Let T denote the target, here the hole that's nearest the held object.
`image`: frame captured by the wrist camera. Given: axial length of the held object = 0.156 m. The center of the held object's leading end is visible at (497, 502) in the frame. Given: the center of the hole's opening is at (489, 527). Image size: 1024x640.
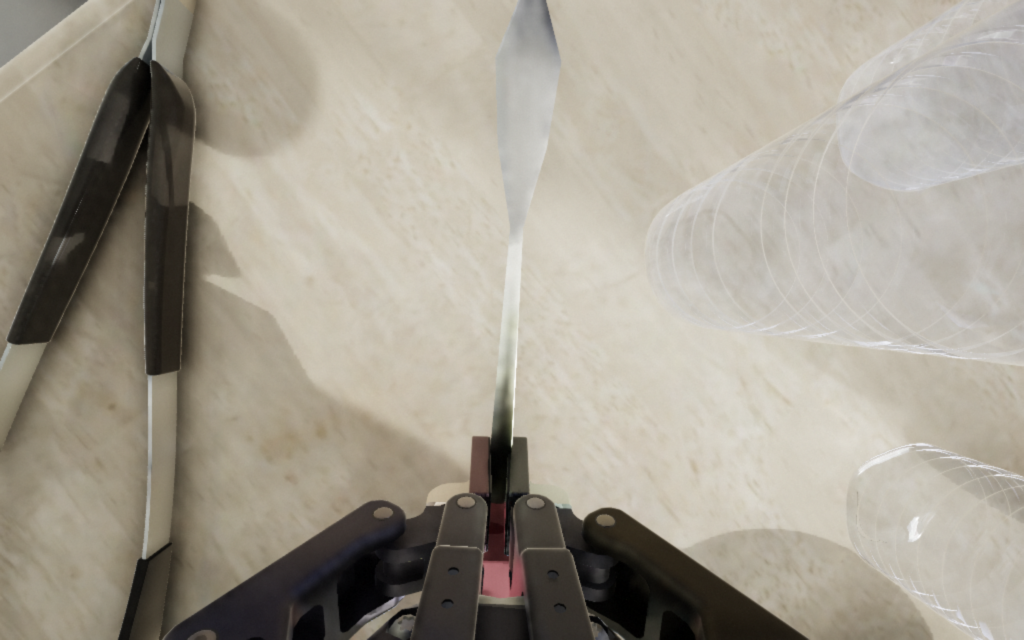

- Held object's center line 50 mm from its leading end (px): (506, 364)
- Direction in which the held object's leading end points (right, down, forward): [-0.07, 0.97, 0.23]
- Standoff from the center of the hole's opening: 9.4 mm
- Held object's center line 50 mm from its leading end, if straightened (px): (507, 371)
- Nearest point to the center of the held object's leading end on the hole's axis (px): (490, 505)
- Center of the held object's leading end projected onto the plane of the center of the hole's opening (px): (495, 524)
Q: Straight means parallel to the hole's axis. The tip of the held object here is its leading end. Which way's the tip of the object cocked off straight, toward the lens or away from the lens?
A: Toward
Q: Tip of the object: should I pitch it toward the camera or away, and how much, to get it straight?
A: Away, 6°
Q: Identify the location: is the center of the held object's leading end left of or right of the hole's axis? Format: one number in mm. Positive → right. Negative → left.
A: 2.2
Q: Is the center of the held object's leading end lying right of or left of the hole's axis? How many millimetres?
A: Right, 2.2 mm
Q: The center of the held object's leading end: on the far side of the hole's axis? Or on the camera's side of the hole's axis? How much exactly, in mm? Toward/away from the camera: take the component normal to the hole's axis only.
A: Far side, 1.6 mm
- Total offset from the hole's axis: 2.7 mm
